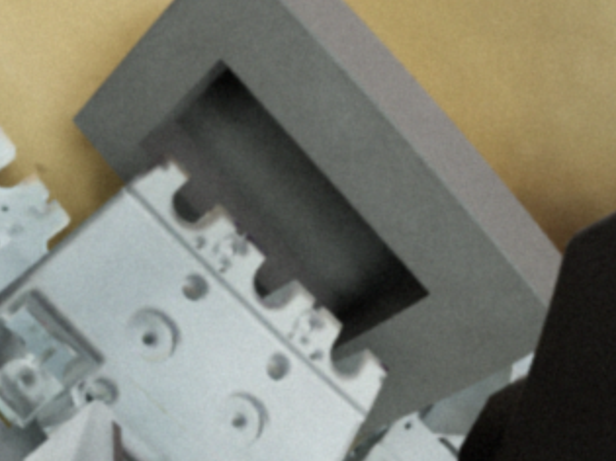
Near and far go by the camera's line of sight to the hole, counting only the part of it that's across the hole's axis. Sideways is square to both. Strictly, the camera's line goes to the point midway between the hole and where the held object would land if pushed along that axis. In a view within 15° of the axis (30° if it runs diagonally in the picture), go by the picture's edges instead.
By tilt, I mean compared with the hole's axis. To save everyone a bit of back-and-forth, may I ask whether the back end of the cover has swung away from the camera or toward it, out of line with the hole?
Away
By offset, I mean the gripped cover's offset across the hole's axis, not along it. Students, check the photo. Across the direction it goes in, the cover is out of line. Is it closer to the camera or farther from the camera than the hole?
Farther
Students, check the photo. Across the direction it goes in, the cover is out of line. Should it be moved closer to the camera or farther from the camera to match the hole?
Closer
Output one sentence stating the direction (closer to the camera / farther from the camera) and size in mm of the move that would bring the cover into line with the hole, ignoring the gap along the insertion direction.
Move it 14 mm closer to the camera.
